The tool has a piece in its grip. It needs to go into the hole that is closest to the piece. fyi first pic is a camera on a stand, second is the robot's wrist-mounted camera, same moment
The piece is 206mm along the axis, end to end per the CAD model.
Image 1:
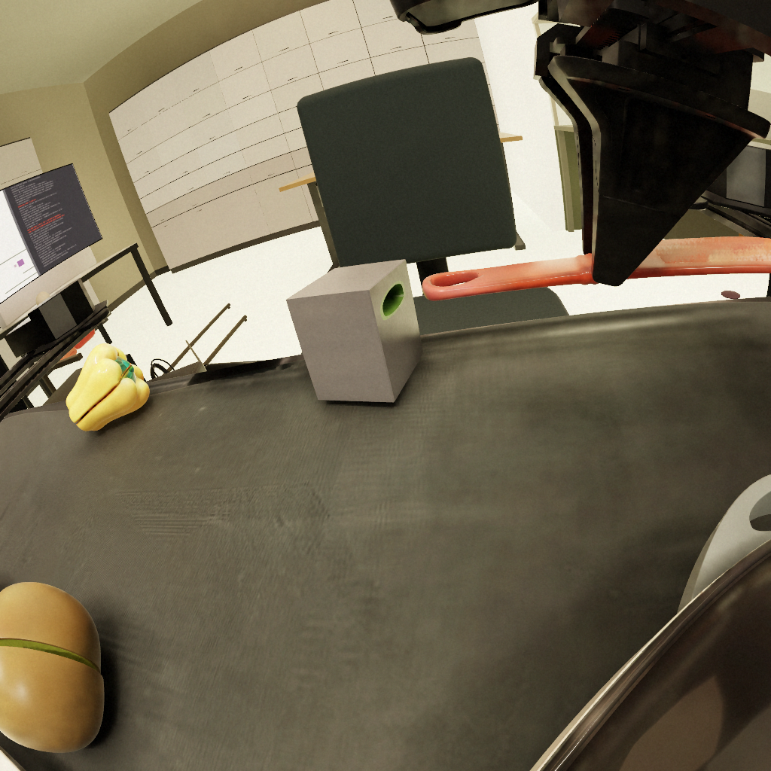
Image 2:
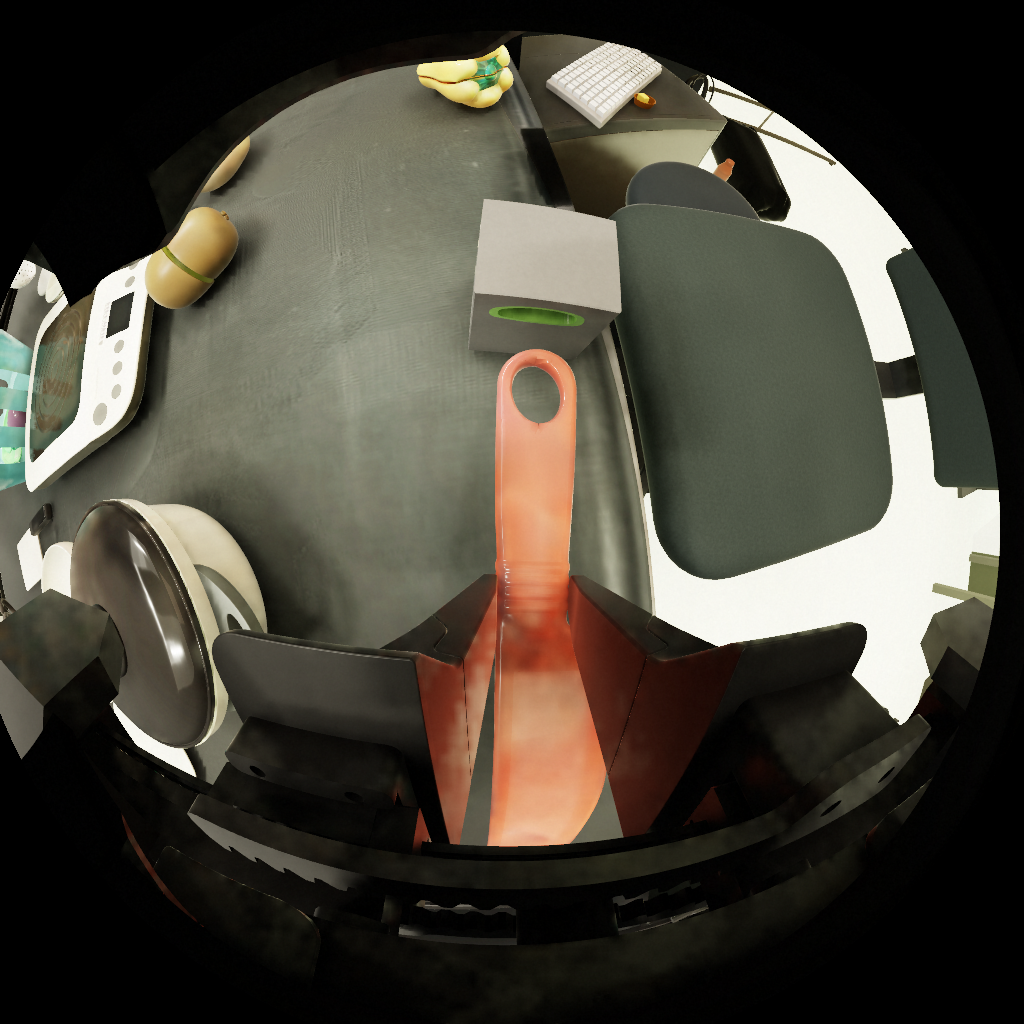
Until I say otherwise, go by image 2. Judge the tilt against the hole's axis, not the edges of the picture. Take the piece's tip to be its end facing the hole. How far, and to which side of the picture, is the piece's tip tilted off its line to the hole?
3° to the left
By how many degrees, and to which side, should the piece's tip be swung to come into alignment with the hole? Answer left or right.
3 degrees, right
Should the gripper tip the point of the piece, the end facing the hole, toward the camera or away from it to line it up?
Toward the camera
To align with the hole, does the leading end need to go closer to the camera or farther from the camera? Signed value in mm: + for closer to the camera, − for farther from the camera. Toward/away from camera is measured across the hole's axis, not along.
-3.8
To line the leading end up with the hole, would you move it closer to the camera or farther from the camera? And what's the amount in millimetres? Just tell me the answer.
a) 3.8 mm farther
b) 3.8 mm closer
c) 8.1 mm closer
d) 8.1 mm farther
a
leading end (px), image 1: (423, 288)
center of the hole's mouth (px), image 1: (393, 299)
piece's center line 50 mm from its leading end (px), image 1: (543, 271)
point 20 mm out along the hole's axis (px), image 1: (437, 295)
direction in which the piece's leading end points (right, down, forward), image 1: [-0.91, 0.08, 0.41]
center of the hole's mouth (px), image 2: (537, 315)
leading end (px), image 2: (537, 351)
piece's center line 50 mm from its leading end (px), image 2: (539, 513)
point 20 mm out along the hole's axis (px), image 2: (535, 371)
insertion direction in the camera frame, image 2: [0.05, -1.00, -0.06]
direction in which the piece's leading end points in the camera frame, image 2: [0.00, -1.00, 0.01]
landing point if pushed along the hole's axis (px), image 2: (538, 310)
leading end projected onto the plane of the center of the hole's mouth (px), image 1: (391, 291)
